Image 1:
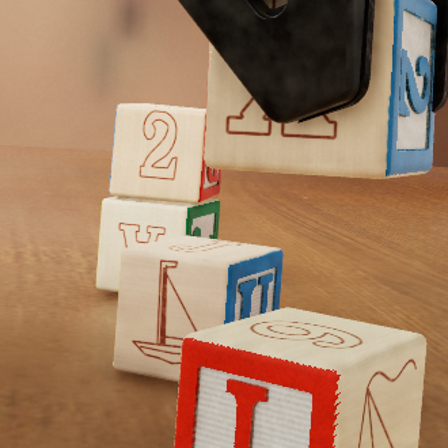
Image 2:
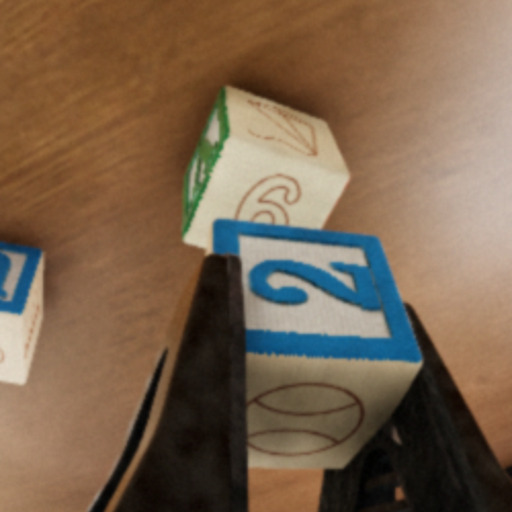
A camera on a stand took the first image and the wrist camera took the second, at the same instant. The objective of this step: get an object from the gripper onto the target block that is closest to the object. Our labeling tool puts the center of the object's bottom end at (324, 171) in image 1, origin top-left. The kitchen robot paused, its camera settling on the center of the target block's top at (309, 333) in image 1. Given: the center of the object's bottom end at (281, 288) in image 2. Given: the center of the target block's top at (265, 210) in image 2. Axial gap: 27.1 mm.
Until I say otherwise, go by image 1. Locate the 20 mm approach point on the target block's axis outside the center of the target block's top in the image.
(319, 213)
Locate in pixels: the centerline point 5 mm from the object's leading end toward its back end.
(325, 141)
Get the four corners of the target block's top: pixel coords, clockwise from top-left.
(178, 333), (285, 304), (430, 333), (340, 370)
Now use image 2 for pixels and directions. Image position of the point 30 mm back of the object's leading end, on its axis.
(299, 421)
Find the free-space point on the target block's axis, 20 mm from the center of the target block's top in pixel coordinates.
(275, 266)
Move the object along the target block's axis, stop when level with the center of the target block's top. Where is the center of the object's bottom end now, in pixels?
(266, 209)
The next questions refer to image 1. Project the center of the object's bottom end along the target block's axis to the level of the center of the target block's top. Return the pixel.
(311, 334)
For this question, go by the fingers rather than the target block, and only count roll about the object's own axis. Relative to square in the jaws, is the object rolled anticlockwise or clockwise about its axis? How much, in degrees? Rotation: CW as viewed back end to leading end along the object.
anticlockwise, 12°
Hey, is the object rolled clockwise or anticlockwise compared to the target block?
anticlockwise
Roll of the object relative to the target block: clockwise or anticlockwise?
anticlockwise
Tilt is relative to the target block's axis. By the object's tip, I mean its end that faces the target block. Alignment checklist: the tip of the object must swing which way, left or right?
left
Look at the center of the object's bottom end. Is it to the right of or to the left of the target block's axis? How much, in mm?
right, 0.3 mm
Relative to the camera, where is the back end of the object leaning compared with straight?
Away from the camera
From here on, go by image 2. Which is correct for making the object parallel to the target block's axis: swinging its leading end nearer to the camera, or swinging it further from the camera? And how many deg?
further, 2°
